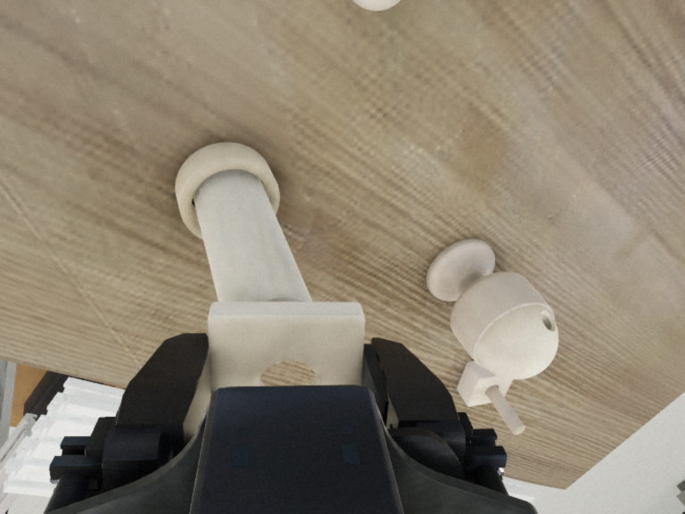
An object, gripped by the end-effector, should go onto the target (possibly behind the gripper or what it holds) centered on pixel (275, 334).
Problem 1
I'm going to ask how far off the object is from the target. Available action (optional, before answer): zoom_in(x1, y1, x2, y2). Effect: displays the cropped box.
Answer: zoom_in(140, 240, 400, 500)
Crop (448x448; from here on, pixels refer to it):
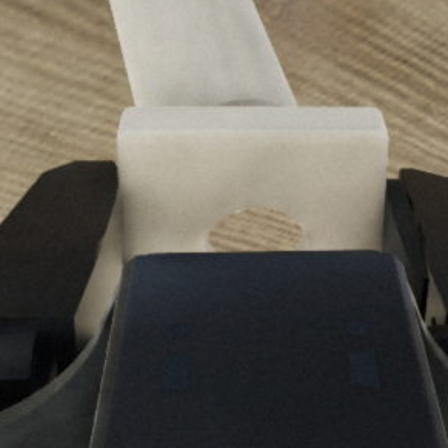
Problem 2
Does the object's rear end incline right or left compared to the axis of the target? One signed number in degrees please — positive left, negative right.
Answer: 10
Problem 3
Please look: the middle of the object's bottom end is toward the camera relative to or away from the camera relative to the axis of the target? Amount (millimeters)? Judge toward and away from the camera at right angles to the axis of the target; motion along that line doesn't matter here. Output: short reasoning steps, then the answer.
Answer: Leading end at (253, 221), target at (234, 162)
Gap along the axis ≈ 12.7 mm
Pushed straight on, it lands at (234, 170)
Its miss has a component of 8.0 px away from the camera
Scale that way ≈ 3.72 px/mm
Offset = 8.0 / 3.72 = 2.2 mm
So: Away, 2.2 mm
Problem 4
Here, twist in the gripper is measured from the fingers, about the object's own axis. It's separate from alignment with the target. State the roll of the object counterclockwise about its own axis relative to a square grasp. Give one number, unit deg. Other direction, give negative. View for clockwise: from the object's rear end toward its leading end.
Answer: 1
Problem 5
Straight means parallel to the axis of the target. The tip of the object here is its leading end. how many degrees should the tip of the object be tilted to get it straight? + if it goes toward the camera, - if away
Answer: +19°
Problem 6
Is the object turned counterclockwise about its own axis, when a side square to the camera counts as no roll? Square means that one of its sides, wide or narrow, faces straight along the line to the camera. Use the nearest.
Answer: No
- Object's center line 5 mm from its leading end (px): (253, 237)
